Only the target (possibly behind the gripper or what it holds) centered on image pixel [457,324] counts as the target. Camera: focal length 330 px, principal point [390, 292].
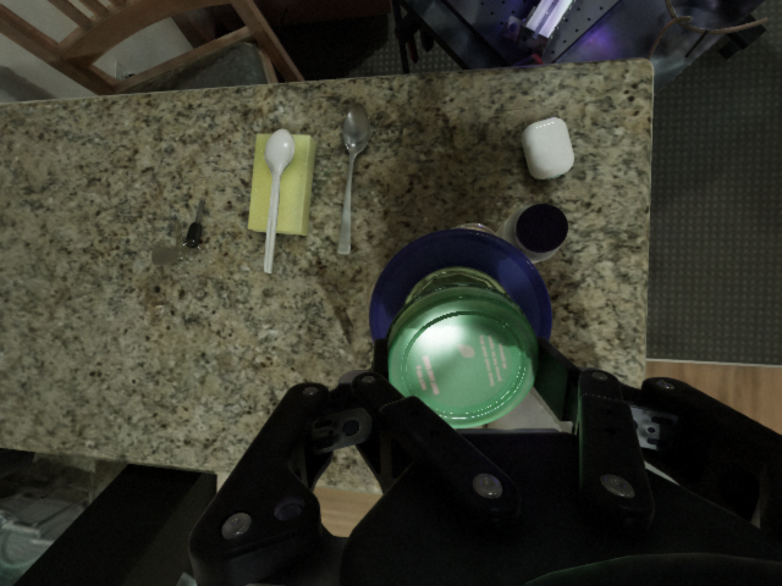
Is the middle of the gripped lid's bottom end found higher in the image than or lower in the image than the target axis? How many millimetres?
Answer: lower, 10.6 mm
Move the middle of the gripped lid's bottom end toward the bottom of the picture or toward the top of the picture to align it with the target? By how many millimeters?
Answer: up, 10.6 mm
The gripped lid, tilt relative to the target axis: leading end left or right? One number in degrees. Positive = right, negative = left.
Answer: -8
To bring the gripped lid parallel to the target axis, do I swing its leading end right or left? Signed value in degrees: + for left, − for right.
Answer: -8
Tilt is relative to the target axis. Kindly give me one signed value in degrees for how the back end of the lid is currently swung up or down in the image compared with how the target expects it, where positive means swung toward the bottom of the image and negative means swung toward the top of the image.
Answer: +19°
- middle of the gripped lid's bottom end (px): [457, 351]
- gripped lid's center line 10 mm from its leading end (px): [461, 362]
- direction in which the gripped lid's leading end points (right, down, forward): [0.00, -0.33, 0.94]
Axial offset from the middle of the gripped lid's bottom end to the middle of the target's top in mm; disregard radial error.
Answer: Unclear when looking along the axis: probably 24 to 44 mm. A look from the side would help.
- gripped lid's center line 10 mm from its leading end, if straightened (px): [458, 355]
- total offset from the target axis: 10.7 mm
